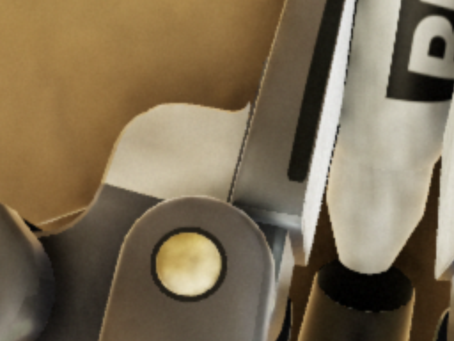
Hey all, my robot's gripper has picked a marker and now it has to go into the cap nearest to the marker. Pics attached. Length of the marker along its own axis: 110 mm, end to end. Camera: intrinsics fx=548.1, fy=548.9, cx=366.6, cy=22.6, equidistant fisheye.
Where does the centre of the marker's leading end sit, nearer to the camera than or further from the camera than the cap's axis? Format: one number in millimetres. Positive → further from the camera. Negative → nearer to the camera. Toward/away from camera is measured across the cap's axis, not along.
2.6
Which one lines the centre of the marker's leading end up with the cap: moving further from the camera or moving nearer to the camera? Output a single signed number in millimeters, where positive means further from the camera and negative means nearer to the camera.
-2.6
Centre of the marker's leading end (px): x=365, y=259
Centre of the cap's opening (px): x=365, y=284
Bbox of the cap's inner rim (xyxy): [316, 258, 413, 313]
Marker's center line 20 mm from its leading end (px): x=386, y=140
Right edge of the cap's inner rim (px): x=413, y=292
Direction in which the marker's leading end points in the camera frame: [-0.15, 0.98, 0.15]
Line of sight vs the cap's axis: 56 degrees
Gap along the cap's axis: 2.9 mm
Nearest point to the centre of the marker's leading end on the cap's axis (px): x=368, y=268
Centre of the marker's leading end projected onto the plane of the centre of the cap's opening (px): x=362, y=274
